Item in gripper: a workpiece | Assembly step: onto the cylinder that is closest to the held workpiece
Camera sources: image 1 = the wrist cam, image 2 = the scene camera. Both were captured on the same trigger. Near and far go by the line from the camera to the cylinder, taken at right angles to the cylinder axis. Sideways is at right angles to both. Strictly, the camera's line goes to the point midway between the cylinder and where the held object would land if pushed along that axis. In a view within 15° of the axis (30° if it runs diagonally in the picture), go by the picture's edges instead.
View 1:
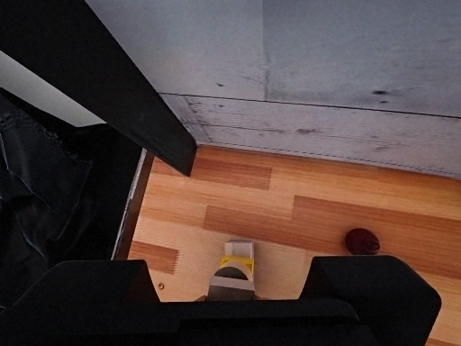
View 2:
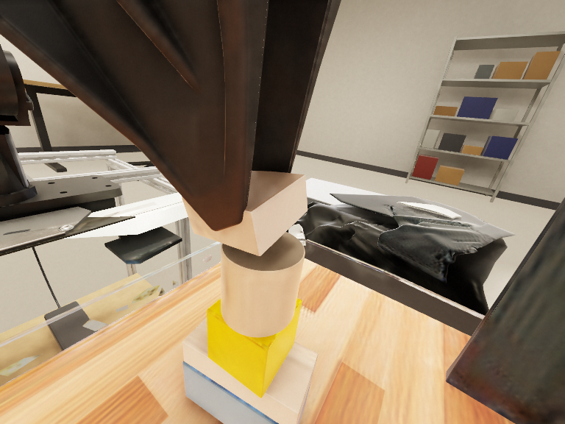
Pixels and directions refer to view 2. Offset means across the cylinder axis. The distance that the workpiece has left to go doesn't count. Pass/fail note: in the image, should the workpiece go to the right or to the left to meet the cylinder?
To the right
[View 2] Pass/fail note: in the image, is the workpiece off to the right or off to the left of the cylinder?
Off to the left
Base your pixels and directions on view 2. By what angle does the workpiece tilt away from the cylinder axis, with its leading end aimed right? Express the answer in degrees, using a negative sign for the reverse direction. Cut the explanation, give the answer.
13
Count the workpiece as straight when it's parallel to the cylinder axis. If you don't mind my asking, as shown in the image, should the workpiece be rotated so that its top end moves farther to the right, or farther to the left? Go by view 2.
Its top end should move 13° farther to the right.
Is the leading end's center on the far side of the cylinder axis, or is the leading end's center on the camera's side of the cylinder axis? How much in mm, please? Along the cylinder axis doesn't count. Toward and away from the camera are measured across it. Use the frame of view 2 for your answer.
Far side, 2 mm
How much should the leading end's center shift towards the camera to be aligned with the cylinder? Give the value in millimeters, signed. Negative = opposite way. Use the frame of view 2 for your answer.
2
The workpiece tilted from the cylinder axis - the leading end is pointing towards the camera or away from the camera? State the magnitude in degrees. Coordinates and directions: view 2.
Away, 4°
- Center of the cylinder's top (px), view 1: (229, 288)
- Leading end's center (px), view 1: (228, 299)
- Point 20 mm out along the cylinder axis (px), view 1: (225, 297)
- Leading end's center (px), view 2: (253, 222)
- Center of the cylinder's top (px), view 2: (264, 244)
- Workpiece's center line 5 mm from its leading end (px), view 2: (250, 209)
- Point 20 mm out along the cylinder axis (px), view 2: (269, 193)
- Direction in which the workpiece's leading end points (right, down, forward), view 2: [0.11, 0.88, 0.46]
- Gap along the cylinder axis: 8 mm
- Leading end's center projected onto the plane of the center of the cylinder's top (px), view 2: (251, 241)
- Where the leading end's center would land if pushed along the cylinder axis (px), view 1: (230, 295)
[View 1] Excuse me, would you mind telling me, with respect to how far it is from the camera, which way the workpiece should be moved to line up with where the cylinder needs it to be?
Nearer the camera
